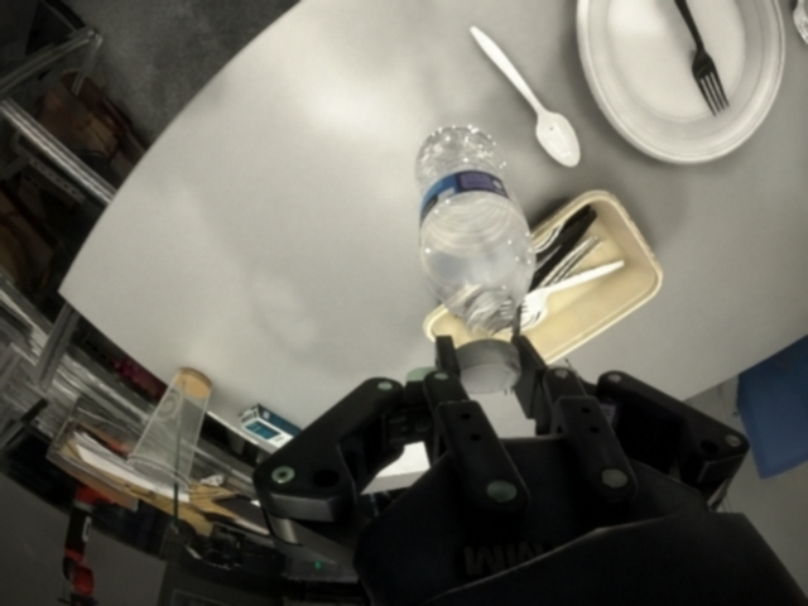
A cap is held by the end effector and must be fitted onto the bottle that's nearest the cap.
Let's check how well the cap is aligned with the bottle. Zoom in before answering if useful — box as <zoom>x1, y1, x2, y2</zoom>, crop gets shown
<zoom>390, 280, 540, 430</zoom>
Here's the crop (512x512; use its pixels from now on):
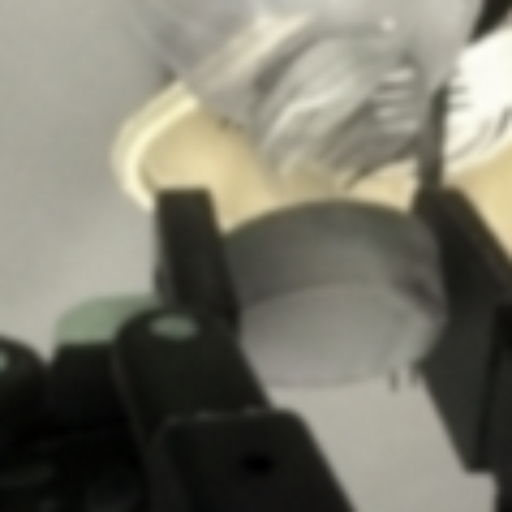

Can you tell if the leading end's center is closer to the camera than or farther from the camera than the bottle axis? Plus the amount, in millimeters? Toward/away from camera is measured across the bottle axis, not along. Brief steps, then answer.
Leading end at [319, 257], bottle at [348, 155]
Gap along the axis ≈ 10.5 mm
Pushed straight on, it lands at [310, 195]
Its miss has a component of 33.3 px farther from the camera
Scale that way ≈ 5.29 px/mm
Offset = 33.3 / 5.29 = 6.3 mm
Final answer: 6.3 mm farther

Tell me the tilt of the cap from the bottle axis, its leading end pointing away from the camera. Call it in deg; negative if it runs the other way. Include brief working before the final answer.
If it were straight, the cap would be seen about 51° from end-on
It's seen about 62° from end-on
Its tail end leans 62 - 51 = 11° farther from the camera, so its leading end points closer to the camera
Final answer: -11

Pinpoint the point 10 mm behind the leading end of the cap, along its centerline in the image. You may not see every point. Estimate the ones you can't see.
[327, 329]
